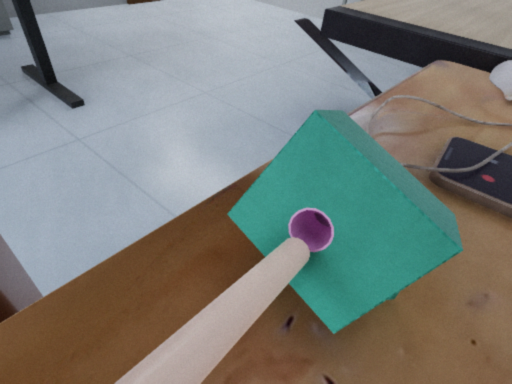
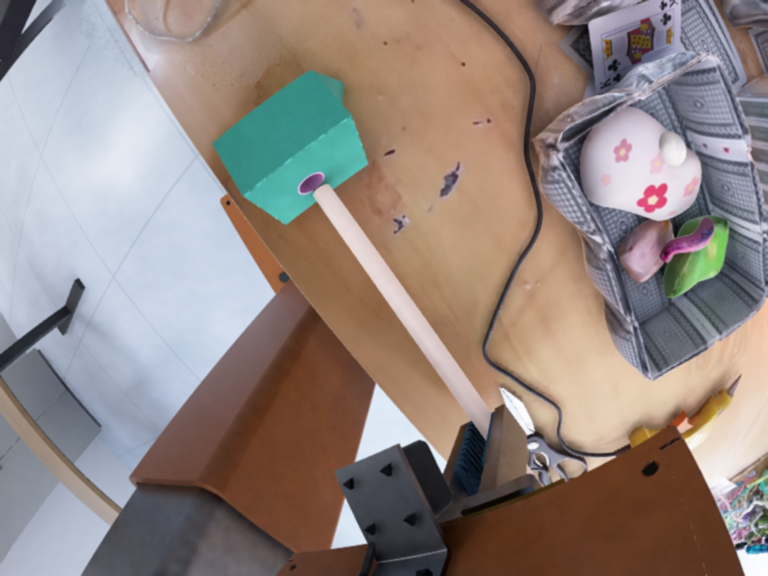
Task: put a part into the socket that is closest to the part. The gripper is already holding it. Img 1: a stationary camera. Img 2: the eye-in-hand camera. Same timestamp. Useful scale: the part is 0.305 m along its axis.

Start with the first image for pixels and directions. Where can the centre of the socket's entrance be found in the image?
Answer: (310, 230)
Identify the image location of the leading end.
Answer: (295, 251)
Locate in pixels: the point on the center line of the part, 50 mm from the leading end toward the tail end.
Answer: (216, 330)
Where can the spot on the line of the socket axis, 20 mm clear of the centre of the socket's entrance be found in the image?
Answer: (289, 251)
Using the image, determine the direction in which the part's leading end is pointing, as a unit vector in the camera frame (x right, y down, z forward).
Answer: [0.47, -0.20, 0.86]
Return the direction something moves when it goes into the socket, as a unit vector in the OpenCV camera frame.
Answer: [0.47, -0.21, 0.86]
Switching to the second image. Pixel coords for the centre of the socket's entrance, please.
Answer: (311, 183)
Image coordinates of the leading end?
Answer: (321, 190)
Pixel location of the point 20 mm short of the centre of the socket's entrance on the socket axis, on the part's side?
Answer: (331, 211)
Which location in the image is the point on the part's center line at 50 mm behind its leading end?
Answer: (373, 262)
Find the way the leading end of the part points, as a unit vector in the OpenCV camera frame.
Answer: [-0.57, -0.81, 0.14]
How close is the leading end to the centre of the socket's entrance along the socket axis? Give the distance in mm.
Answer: 3 mm
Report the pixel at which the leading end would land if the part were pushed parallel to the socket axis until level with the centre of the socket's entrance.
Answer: (318, 186)
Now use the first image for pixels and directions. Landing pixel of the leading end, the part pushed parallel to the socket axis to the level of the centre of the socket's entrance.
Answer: (298, 248)
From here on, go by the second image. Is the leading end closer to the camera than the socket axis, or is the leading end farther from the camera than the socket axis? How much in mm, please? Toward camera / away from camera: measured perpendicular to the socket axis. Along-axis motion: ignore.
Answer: Farther, 9 mm
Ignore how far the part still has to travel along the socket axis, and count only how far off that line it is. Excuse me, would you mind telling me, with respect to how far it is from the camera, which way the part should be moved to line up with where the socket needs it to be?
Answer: Nearer the camera
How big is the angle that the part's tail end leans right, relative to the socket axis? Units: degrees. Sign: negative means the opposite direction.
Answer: 0
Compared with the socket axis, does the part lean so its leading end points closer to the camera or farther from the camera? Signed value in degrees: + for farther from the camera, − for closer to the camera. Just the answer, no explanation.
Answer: 1
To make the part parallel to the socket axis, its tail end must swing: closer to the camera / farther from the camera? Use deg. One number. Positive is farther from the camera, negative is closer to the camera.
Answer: 1
